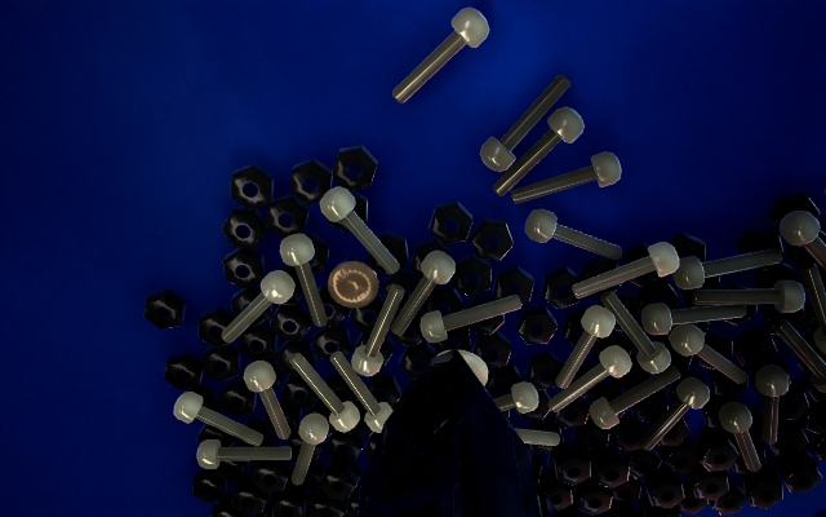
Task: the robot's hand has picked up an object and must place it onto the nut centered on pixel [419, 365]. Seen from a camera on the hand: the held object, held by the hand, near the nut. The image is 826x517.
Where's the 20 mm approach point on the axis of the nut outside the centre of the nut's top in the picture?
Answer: (419, 429)

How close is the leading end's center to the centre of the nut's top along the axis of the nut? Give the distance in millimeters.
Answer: 3.6 mm

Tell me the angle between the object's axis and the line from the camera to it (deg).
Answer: 49.9°

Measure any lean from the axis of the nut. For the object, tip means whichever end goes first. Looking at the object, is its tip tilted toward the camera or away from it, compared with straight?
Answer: toward

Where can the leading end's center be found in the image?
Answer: (460, 368)

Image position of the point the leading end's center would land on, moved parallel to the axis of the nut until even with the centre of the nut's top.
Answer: (459, 358)

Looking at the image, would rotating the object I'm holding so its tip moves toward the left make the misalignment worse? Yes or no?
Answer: No

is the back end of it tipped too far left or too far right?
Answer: left

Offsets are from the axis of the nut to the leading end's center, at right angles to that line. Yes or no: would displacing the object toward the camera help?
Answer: No

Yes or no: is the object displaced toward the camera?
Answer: Yes
